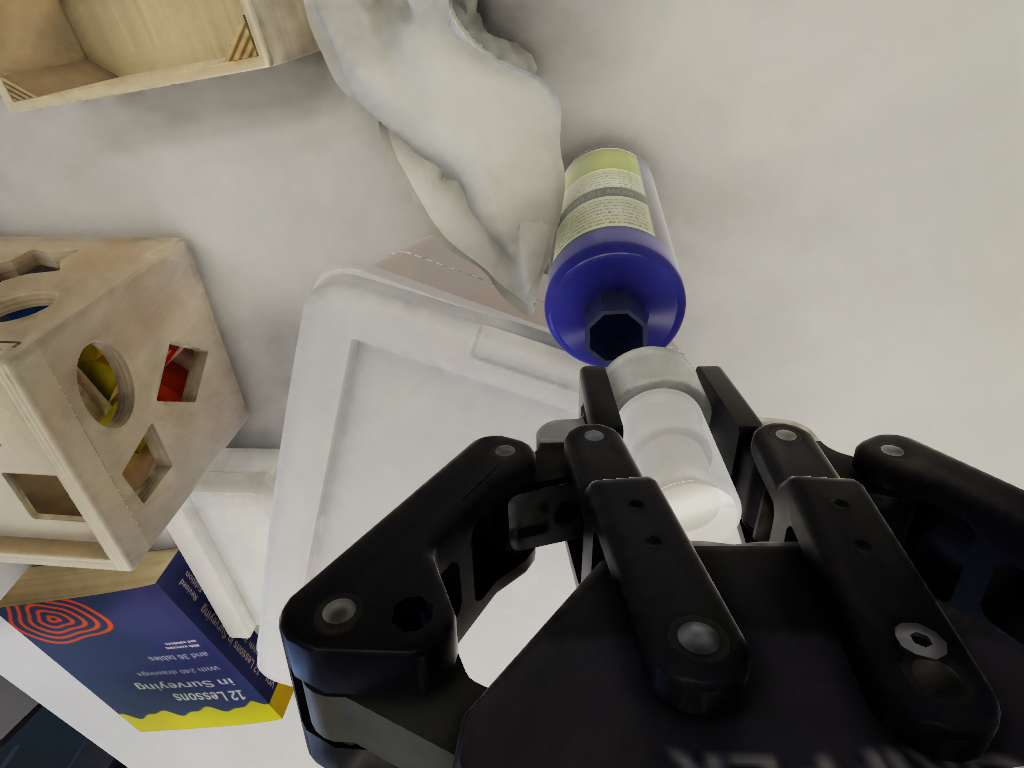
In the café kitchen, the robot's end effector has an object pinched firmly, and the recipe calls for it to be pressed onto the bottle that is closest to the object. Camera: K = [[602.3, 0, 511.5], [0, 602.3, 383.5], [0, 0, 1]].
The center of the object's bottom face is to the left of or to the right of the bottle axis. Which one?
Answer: Right
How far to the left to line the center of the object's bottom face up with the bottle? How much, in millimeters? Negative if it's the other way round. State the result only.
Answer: 8
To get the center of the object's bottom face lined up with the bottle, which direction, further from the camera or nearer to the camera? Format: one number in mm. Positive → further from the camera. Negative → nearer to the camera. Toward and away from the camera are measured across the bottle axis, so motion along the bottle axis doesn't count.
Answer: 4
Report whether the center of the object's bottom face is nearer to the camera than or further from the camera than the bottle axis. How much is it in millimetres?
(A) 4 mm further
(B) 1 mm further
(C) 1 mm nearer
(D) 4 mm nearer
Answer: D
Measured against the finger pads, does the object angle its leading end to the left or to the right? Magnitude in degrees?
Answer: Right, 0.2 degrees
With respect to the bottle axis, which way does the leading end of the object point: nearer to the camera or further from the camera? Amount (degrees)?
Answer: Further, 3.1 degrees
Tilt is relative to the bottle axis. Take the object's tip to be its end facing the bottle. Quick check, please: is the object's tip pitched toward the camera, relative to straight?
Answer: No
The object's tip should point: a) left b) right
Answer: b
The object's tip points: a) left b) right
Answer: a
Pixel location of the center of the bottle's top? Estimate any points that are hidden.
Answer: [616, 337]
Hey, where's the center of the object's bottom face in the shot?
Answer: [647, 390]
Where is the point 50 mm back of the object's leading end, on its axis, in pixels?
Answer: [687, 516]
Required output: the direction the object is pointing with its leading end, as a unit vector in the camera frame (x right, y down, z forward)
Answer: [0.02, -0.51, 0.86]
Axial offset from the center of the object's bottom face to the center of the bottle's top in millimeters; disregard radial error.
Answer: 37 mm
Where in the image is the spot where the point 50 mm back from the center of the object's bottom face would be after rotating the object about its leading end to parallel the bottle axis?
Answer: [666, 527]
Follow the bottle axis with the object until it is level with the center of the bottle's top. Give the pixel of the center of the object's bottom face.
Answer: [638, 324]
